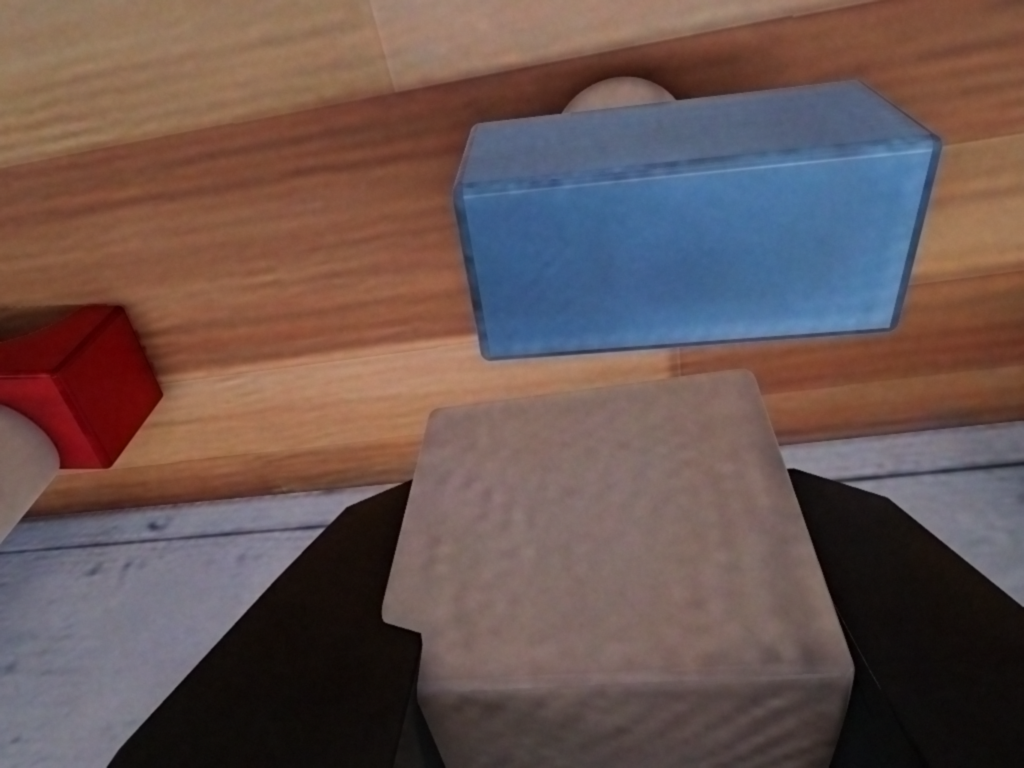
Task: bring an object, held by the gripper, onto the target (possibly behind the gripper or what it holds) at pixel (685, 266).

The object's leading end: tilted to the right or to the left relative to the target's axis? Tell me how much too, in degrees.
1° right

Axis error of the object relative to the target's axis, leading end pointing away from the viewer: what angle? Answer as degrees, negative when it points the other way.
-1

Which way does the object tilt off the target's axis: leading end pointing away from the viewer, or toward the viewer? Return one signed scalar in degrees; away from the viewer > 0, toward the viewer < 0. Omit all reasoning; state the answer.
-1

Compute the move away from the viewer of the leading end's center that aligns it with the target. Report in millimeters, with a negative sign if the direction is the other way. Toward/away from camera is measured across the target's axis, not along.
-5.6

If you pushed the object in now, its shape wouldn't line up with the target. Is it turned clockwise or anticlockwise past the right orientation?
It's turned anticlockwise past it.

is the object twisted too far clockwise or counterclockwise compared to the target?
counterclockwise

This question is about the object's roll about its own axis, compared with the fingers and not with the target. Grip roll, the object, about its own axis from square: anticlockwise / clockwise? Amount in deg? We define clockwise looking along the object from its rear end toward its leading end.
6° anticlockwise
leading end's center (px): [604, 493]
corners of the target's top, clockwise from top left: [447, 188], [950, 136], [900, 336], [481, 366]
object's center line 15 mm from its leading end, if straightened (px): [613, 620]
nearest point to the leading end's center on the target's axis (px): [736, 434]
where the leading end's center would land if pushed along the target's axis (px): [592, 319]
